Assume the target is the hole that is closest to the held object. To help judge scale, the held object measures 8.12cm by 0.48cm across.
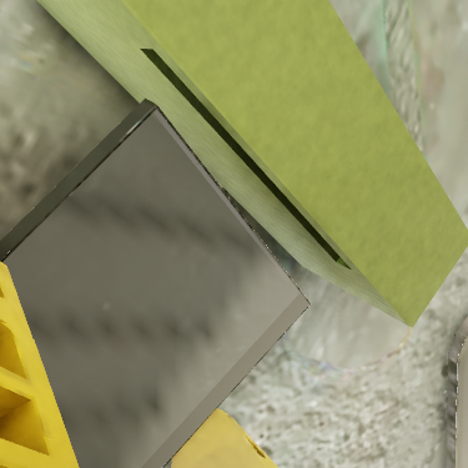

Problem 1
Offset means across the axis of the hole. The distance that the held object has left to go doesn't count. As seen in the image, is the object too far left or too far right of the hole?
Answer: Too far right
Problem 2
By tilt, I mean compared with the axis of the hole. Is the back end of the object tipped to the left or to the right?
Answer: left
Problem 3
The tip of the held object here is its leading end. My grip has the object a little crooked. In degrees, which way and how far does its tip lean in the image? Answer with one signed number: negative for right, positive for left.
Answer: -6°
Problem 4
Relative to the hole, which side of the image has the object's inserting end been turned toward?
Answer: Right
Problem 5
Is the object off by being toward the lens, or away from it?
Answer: Away from the lens, 2.8 mm.
